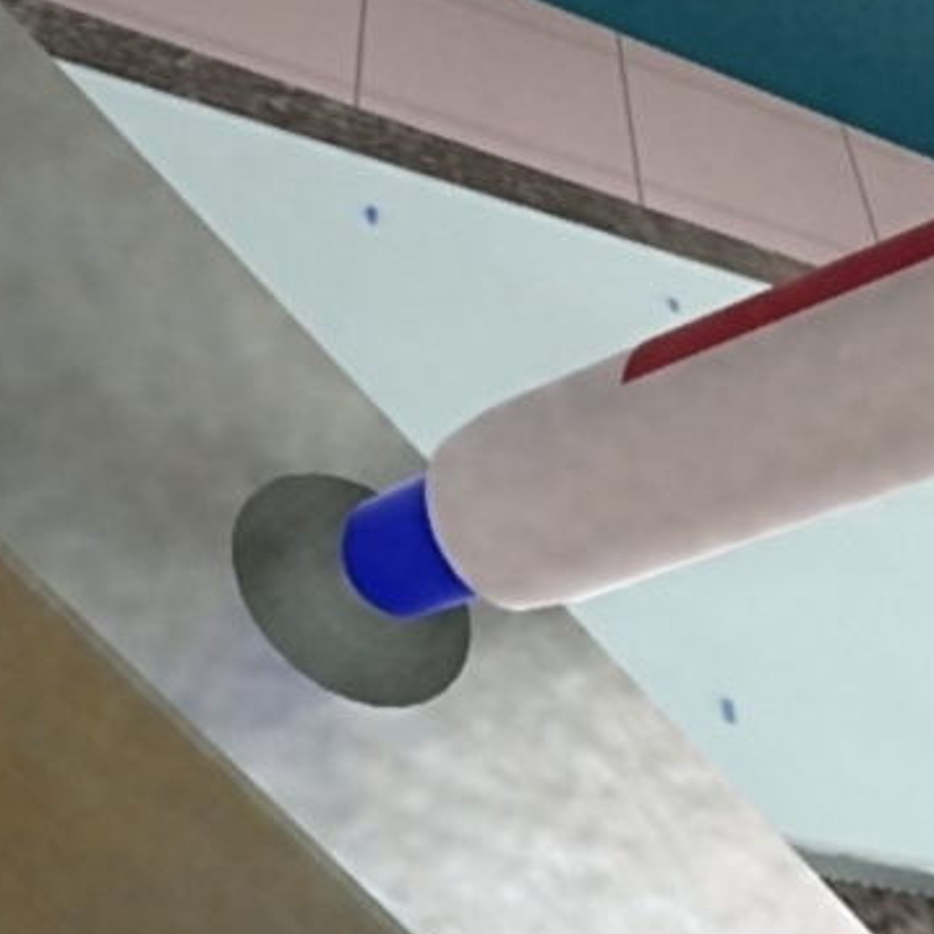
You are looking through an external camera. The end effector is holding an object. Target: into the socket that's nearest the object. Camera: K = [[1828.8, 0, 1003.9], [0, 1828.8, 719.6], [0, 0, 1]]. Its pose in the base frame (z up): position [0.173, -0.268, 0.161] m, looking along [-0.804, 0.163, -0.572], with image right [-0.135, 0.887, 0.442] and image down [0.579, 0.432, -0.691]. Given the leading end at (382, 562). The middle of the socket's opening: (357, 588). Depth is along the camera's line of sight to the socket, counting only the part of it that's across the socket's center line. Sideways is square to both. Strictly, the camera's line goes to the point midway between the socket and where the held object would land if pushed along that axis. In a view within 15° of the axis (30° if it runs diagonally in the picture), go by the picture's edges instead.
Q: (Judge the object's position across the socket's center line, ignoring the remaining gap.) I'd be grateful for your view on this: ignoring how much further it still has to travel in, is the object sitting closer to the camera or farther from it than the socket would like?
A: farther
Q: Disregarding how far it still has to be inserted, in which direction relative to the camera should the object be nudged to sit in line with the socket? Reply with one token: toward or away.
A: toward
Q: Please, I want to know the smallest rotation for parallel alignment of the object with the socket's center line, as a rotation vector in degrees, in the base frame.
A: [13, -3, 0]
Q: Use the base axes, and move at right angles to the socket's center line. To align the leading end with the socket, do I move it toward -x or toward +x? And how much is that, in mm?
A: +x, 1.6 mm
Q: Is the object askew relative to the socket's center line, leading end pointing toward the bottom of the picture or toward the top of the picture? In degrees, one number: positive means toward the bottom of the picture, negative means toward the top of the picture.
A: -13.6
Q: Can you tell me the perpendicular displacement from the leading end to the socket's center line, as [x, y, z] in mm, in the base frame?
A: [1.6, -0.1, -0.1]
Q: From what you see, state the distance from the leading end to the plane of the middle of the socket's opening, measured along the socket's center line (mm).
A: 1.1 mm
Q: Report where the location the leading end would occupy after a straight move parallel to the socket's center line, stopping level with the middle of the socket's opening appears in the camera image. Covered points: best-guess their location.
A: (371, 571)
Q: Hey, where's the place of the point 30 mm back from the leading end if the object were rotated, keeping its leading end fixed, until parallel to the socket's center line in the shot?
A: (756, 250)
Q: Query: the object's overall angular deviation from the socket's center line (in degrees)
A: 13.7 deg
